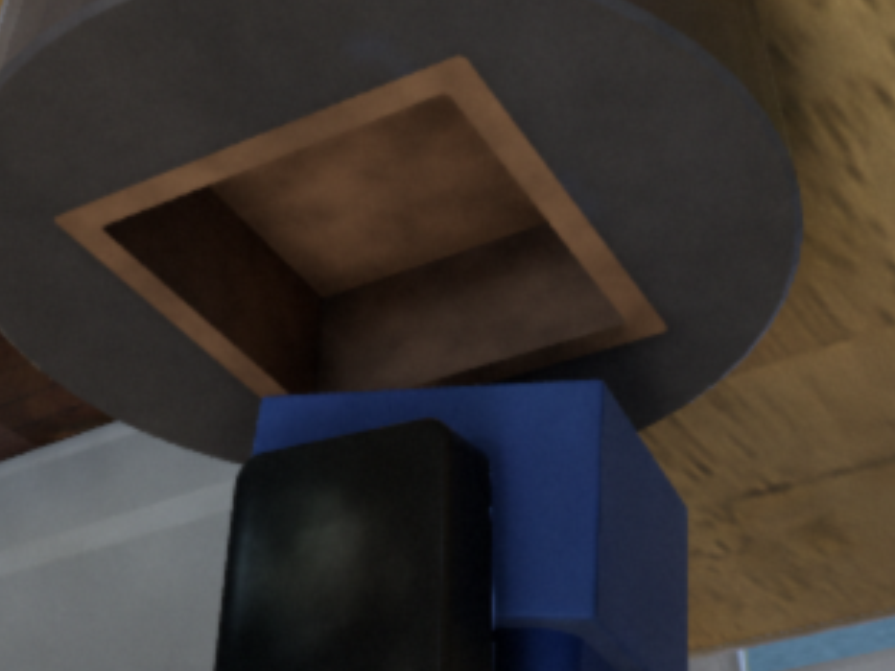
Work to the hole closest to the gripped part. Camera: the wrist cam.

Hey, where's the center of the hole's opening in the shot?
x=371, y=276
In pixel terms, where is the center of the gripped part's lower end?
x=483, y=453
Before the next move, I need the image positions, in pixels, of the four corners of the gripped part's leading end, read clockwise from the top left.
x=259, y=395, x=602, y=377, x=688, y=506, x=393, y=510
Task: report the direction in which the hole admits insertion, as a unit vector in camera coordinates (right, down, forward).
[0.04, -0.73, 0.69]
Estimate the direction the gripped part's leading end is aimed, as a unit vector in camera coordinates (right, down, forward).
[0.12, -0.83, 0.54]
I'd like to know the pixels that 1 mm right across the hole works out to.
11.5
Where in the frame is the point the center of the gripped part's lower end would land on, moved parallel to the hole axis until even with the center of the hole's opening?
x=482, y=407
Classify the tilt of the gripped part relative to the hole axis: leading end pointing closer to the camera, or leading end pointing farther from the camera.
Closer
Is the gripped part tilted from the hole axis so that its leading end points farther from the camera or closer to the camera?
Closer
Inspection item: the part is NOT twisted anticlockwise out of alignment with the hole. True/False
True
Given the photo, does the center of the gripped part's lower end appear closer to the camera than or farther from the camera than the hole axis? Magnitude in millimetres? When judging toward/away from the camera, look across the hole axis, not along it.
20.7 mm farther
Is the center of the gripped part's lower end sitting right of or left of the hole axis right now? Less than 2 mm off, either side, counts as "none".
Right
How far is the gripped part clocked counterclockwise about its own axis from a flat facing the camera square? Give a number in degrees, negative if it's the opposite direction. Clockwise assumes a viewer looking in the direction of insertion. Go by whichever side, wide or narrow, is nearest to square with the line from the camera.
+20.9
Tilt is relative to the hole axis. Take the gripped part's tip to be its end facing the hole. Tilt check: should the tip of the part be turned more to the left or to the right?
left
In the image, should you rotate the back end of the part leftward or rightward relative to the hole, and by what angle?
Rightward, 5.0°
